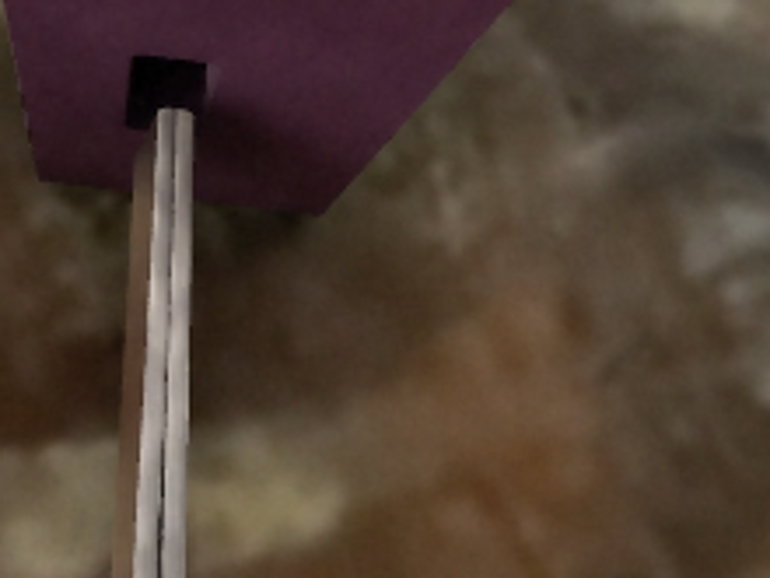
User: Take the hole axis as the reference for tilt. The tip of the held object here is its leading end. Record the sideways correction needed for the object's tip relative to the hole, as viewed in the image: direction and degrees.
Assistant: Right, 4°

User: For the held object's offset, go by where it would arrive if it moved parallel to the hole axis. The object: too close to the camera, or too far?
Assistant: Too far

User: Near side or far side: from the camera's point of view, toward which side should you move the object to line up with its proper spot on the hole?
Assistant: Near side

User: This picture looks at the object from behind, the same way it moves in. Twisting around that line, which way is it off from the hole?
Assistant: Clockwise.

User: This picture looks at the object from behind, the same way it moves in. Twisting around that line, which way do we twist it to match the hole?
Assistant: Counterclockwise.

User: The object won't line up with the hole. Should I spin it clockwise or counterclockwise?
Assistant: Spin it 8° counterclockwise.
